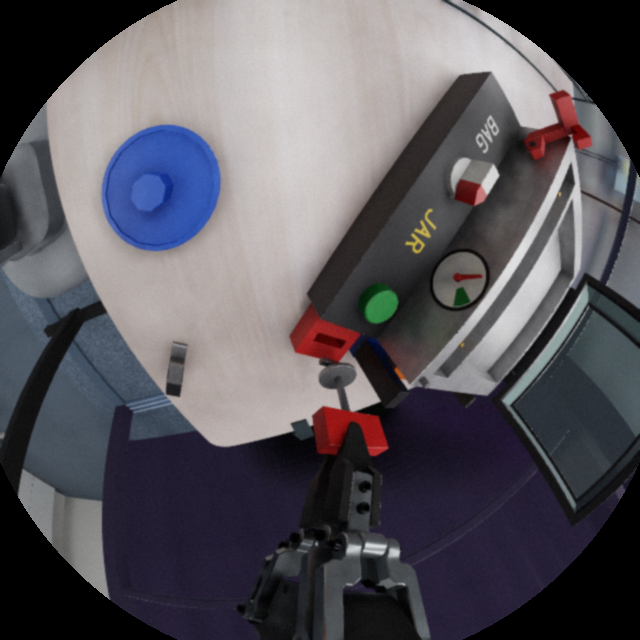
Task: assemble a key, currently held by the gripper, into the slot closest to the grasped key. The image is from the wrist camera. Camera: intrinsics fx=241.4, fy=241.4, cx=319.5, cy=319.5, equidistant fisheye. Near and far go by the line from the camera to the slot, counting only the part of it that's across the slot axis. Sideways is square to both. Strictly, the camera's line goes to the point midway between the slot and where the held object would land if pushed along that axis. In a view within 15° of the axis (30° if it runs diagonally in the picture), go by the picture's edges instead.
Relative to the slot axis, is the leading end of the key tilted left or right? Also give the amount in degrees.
10° right
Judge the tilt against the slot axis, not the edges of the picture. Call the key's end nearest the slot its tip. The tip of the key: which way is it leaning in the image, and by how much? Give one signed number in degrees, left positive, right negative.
-10°
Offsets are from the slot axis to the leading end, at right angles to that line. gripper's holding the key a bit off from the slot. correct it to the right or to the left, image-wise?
to the right
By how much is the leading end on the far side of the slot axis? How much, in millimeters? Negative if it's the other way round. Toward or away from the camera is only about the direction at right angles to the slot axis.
5.0
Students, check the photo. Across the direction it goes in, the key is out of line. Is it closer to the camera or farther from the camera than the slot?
Farther
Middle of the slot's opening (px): (330, 341)
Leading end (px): (333, 361)
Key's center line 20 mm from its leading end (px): (339, 384)
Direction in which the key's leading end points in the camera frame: [-0.14, -0.62, 0.77]
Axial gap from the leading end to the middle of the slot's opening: 14.7 mm
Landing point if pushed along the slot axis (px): (327, 348)
